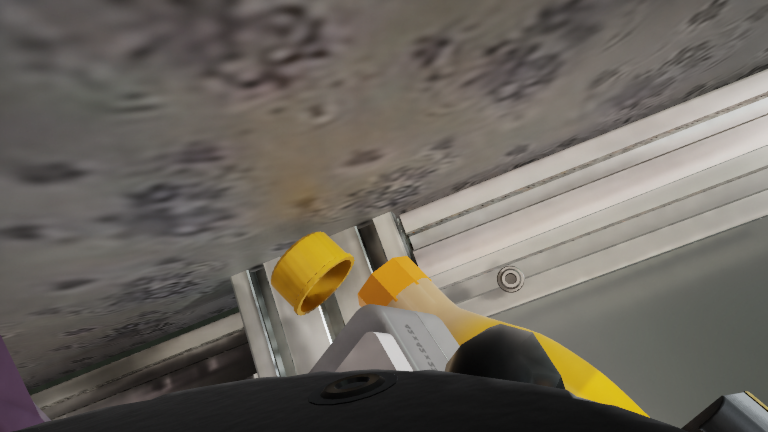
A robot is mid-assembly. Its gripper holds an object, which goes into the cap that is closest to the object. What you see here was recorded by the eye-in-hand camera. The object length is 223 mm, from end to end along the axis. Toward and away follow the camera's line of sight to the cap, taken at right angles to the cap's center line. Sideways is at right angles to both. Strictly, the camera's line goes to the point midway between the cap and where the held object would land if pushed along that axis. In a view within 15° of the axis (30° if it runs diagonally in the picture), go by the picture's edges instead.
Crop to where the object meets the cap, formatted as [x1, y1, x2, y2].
[250, 150, 440, 340]
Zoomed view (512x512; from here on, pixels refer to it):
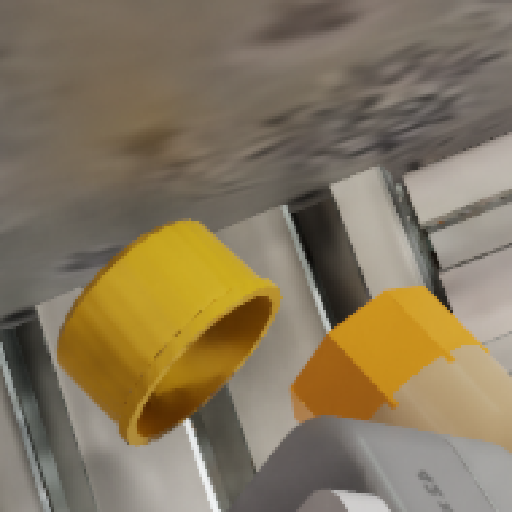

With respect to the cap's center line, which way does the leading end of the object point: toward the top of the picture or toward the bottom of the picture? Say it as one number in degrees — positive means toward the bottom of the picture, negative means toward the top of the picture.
-5

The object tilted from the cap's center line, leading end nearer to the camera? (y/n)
No

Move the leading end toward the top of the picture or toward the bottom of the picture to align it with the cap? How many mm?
Down, 17.2 mm
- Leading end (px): (358, 350)
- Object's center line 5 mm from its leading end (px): (380, 374)
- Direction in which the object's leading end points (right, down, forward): [-0.64, -0.64, 0.43]
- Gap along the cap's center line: 16.8 mm
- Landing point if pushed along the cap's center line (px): (277, 276)
